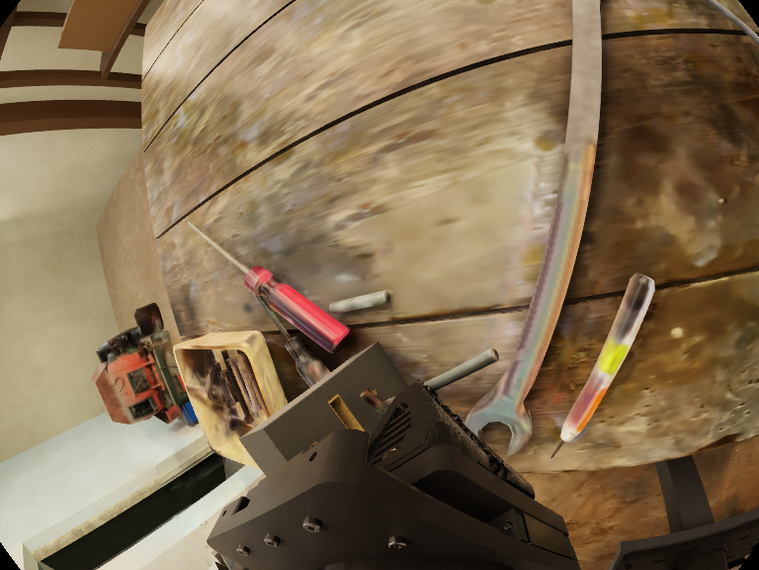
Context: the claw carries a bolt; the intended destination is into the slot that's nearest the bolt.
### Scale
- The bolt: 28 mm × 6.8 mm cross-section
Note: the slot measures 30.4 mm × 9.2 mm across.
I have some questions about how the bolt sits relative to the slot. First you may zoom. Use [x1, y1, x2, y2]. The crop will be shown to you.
[270, 270, 520, 520]
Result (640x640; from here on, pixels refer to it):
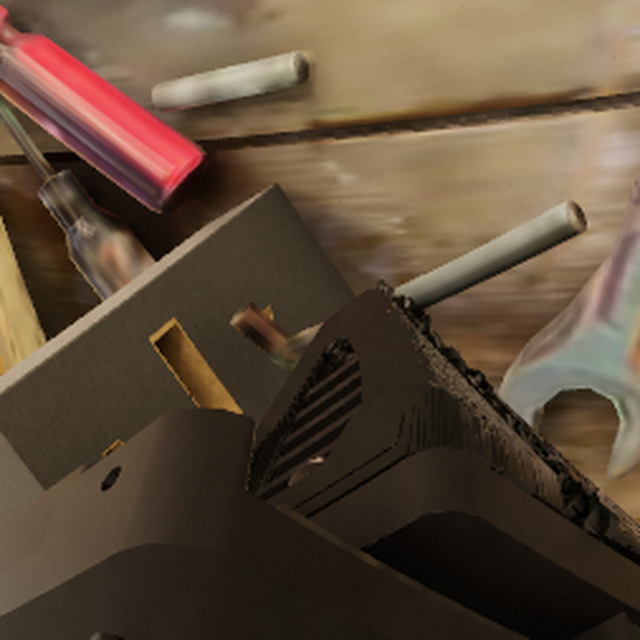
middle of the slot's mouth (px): (202, 385)
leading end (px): (278, 356)
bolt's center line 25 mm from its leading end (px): (352, 324)
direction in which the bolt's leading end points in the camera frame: [-0.59, 0.52, 0.61]
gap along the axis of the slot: 19 mm
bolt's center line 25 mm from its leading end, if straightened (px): (362, 320)
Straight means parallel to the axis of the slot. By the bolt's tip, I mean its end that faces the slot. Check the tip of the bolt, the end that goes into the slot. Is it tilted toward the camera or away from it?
Away from it
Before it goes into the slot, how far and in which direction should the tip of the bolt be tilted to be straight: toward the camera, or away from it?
7° toward the camera
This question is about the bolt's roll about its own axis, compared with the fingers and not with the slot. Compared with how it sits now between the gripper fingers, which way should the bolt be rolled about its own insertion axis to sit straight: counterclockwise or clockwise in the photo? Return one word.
counterclockwise
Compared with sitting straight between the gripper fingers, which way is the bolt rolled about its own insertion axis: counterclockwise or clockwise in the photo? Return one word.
clockwise
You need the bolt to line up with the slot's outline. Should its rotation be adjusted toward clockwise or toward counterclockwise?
It should be adjusted toward clockwise.
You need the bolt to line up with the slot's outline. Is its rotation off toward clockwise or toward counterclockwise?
It's off toward counterclockwise.
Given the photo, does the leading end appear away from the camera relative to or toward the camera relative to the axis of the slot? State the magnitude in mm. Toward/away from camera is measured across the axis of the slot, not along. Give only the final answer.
7 mm away
